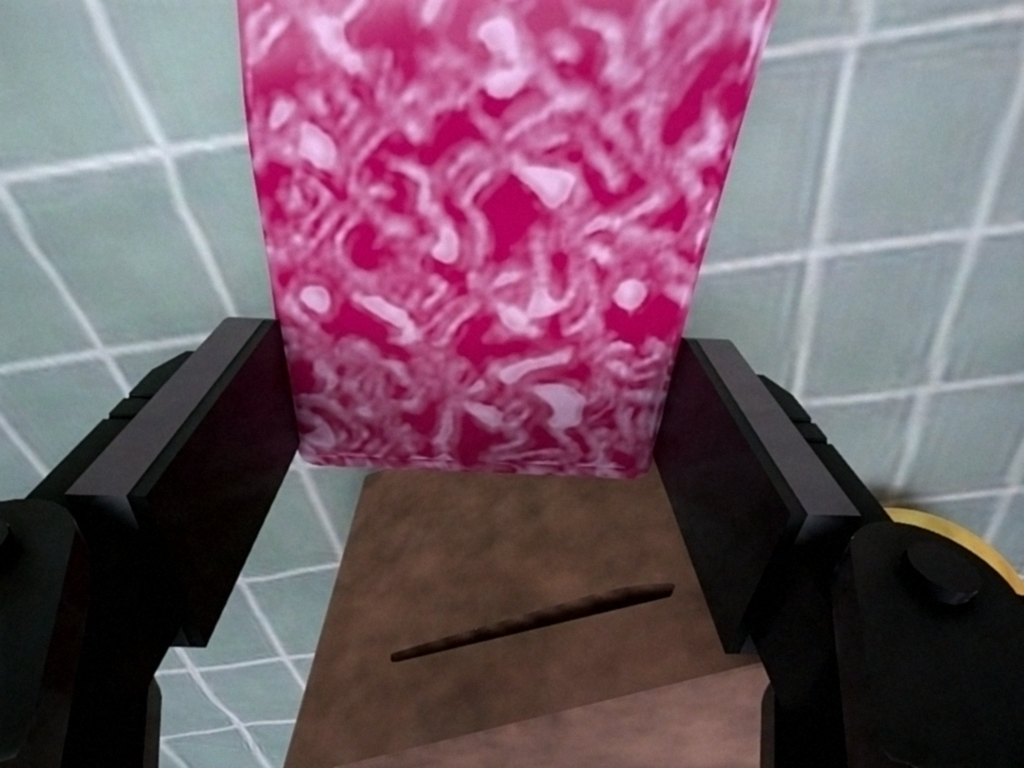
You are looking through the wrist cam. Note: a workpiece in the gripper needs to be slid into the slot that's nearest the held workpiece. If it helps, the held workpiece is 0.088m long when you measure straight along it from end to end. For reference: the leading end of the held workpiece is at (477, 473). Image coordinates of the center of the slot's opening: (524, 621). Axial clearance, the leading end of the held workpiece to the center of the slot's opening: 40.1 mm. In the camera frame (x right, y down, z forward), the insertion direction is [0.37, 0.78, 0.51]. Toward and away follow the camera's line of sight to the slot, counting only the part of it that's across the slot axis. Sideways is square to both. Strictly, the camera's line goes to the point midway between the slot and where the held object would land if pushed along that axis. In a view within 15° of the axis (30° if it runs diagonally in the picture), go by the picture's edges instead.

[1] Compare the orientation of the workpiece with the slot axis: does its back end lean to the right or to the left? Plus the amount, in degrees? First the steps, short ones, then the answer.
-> Leading end at (477, 473)
50 mm back along its center line: (503, 152)
If it were straight, that would be at (309, 183)
The difference has a component of 174.7 px to the right
At about 8.22 px/mm, that's 174.7 / 8.22 = 21.3 mm
Its back end leans asin(21.3 / 50) = 25° that way, so its leading end points to the left
Final answer: right, 25°

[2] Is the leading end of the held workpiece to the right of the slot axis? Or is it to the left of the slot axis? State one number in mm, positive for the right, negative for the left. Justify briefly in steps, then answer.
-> Leading end at (477, 473), slot at (524, 621)
Gap along the axis ≈ 40.1 mm
Pushed straight in, it lands at (557, 611)
Its miss has a component of 32.6 px to the right
Scale that way ≈ 5.01 px/mm
Offset = 32.6 / 5.01 = 6.5 mm
Final answer: 6.5

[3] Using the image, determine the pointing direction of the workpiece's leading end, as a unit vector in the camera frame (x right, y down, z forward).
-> [-0.10, 0.84, 0.53]
